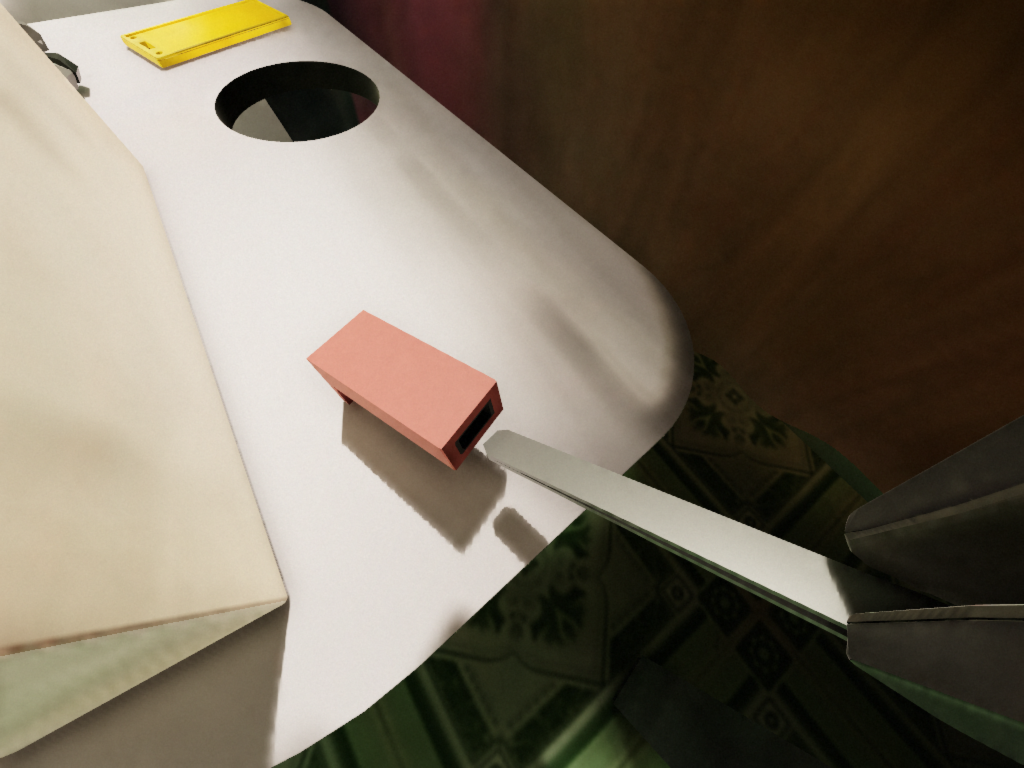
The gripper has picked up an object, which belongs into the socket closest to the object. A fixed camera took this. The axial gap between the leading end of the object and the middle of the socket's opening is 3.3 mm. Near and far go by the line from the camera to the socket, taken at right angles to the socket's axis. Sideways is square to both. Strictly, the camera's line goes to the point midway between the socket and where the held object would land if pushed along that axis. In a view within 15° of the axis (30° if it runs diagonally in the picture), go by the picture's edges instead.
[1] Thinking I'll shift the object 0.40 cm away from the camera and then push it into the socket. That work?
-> No. That move goes the wrong way. Tilt the object's tail end 5° down in the image and 16° away from the camera, pivoting on its leading end. Roll it 9° counterclockwise, as seen from its tail end. Shift the object 0.40 cm towards the camera. Then guide it straight in.
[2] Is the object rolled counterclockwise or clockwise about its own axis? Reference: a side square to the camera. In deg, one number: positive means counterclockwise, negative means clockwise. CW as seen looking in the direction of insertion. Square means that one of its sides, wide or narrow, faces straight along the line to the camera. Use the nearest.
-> -28
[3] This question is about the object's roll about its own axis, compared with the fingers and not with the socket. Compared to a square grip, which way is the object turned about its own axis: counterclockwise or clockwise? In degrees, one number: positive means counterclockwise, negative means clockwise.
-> -11
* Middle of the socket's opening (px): (475, 427)
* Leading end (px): (490, 440)
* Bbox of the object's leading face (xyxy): [480, 428, 500, 453]
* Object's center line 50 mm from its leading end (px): (728, 550)
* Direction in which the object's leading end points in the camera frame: [-0.77, -0.24, 0.59]
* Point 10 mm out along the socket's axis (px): (511, 448)
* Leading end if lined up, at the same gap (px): (487, 433)
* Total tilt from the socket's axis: 16°
